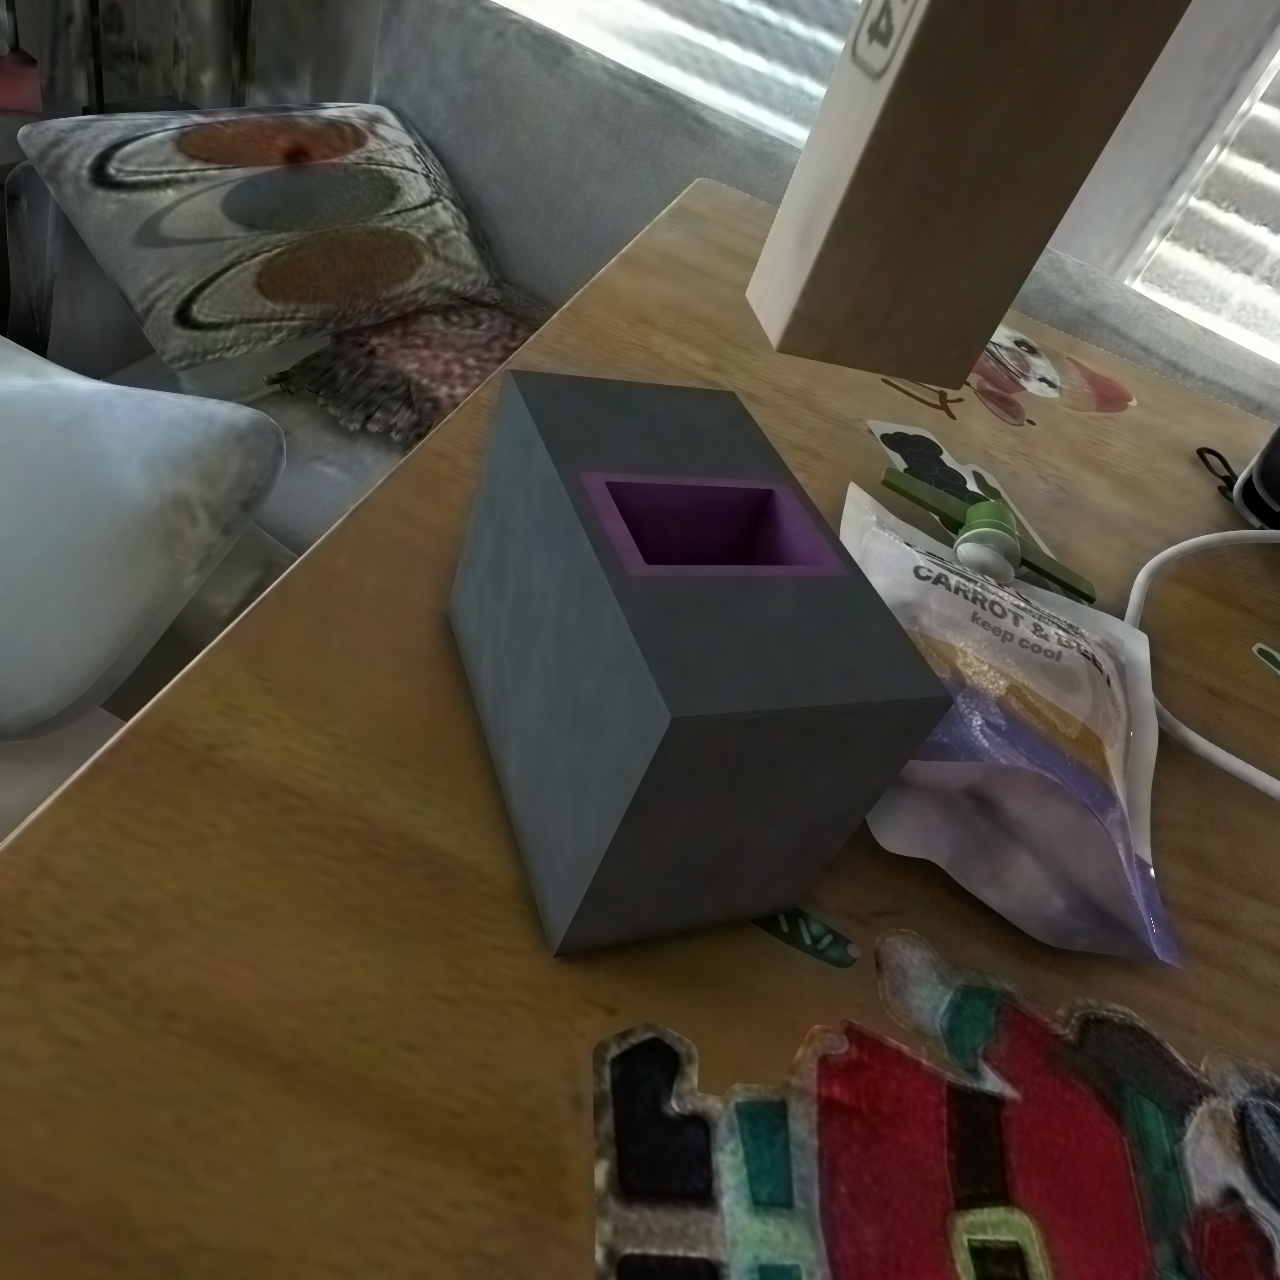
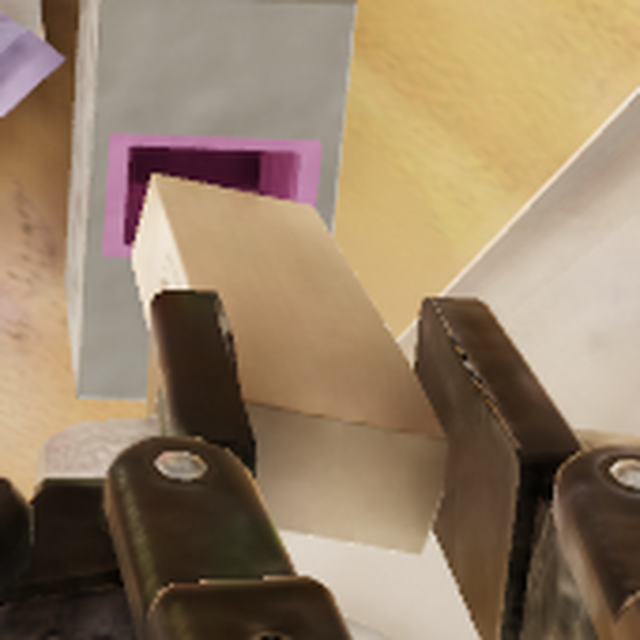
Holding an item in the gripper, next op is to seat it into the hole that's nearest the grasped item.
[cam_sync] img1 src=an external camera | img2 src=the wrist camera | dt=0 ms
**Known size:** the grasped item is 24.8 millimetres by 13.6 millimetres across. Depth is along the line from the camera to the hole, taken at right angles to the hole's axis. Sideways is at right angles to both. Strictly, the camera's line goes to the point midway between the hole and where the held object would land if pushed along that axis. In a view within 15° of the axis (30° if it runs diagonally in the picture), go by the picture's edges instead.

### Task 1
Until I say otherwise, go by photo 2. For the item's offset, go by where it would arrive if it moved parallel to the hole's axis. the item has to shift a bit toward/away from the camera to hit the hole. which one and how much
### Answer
away, 6.5 mm
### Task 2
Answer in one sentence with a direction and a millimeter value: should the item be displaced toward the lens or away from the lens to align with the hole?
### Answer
It should be displaced 6.5 mm away from the lens.
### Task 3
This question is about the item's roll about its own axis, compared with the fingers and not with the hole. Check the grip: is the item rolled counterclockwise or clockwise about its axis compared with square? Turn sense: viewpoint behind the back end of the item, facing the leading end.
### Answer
clockwise
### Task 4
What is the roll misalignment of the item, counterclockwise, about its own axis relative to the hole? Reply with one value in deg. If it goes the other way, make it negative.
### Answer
-10
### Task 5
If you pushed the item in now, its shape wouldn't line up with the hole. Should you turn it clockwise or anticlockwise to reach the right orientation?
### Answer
Turn it anticlockwise.
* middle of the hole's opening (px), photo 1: [715, 523]
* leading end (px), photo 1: [851, 343]
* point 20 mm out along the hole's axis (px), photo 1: [769, 403]
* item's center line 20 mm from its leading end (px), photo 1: [935, 173]
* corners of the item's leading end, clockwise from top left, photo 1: [743, 295], [917, 335], [960, 392], [774, 353]
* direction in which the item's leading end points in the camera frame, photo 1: [-0.30, 0.70, 0.65]
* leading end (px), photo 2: [222, 231]
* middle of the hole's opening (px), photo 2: [211, 199]
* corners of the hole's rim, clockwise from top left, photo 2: [129, 145], [301, 152], [291, 251], [122, 246]
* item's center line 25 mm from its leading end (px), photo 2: [248, 295]
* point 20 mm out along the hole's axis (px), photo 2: [228, 240]
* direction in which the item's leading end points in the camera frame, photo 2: [-0.02, -0.26, 0.96]
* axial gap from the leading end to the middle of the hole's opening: 32.2 mm
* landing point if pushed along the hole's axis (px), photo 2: [195, 166]
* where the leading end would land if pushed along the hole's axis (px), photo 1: [749, 550]
